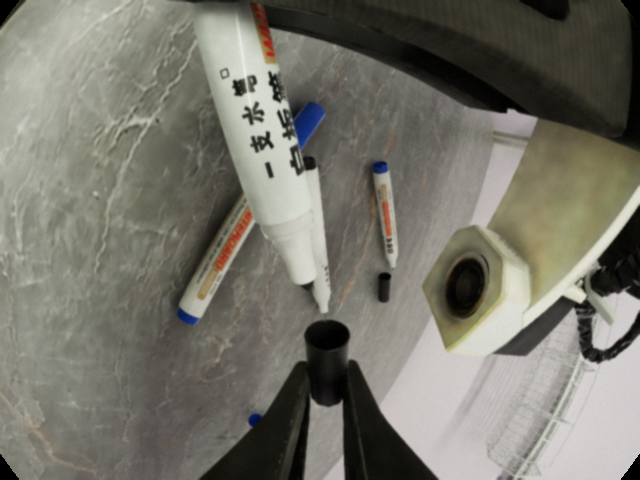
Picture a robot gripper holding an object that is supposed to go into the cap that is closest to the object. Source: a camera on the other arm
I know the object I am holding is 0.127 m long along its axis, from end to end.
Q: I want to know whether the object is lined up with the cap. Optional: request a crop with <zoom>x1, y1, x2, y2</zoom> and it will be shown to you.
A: <zoom>210, 140, 450, 380</zoom>
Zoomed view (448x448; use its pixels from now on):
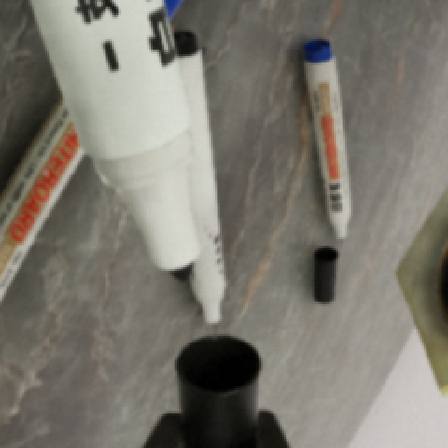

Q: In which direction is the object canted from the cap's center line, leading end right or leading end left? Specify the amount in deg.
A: 11.3° right
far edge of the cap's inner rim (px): (217, 338)
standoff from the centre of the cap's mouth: 17.4 mm
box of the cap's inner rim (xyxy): [181, 338, 256, 389]

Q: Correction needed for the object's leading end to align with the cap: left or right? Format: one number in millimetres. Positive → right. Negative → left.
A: 4.6

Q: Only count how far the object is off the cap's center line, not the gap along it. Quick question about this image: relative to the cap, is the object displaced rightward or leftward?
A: It's displaced leftward.
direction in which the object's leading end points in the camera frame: [0.22, 0.84, 0.50]
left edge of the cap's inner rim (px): (181, 364)
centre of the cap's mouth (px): (218, 362)

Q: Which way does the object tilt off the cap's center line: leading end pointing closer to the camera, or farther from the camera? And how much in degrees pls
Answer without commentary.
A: 6.0° farther

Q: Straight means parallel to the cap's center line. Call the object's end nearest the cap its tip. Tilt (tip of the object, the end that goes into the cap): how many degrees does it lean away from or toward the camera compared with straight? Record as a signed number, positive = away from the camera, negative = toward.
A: 6.0°
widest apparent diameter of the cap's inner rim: 75 px
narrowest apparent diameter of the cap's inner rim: 51 px

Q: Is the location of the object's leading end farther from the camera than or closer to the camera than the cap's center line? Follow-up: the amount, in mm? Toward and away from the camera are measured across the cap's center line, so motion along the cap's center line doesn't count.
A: 0.6 mm closer
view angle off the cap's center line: 45.2°
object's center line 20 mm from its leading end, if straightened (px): (178, 147)
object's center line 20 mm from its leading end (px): (145, 157)
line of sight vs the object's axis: 50.4°
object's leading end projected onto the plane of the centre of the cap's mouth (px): (190, 366)
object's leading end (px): (185, 280)
